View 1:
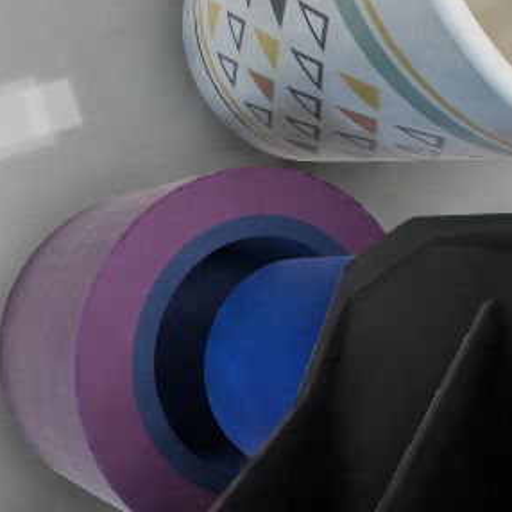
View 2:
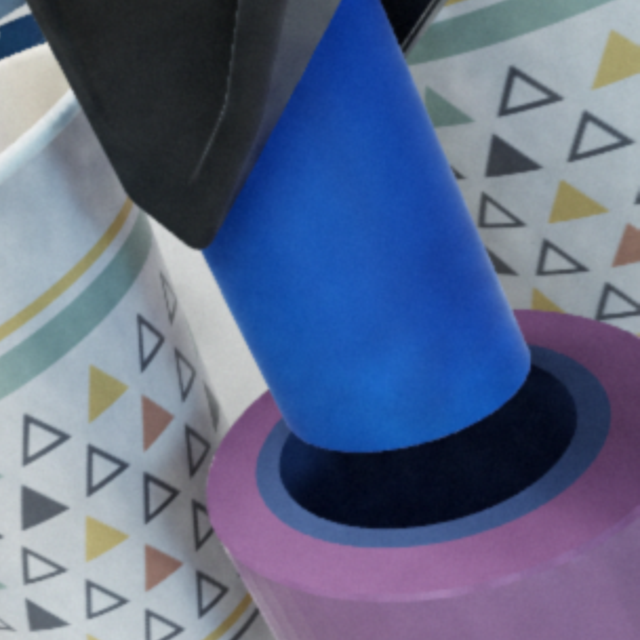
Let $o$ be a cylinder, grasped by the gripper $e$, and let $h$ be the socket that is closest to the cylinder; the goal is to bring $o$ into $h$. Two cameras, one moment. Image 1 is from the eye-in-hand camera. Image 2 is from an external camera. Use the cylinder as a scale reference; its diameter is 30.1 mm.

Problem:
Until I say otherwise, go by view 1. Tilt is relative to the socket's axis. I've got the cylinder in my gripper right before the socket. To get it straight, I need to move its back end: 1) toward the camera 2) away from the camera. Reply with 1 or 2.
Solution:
1

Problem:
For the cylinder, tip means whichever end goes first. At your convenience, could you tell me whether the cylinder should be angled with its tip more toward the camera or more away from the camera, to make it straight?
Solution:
Away

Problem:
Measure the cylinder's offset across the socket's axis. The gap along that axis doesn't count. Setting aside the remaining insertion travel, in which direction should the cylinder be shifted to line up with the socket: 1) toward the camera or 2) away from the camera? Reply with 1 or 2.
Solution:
1

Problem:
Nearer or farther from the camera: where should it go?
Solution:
nearer
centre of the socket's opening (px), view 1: (265, 353)
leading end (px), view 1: (294, 360)
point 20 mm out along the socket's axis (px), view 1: (324, 360)
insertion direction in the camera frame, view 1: [-0.50, 0.17, 0.85]
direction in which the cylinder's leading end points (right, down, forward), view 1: [-0.56, 0.15, 0.81]
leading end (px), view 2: (400, 386)
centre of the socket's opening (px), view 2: (415, 435)
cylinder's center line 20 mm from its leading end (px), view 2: (343, 259)
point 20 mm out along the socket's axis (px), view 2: (358, 316)
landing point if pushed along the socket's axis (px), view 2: (420, 427)
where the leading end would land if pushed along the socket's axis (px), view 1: (274, 358)

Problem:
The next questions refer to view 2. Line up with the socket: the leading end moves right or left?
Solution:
left

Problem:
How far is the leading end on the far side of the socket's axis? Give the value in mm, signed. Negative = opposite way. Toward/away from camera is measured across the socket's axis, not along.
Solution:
1

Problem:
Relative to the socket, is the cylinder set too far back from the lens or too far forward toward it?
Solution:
Too far back from the lens, 1 mm.
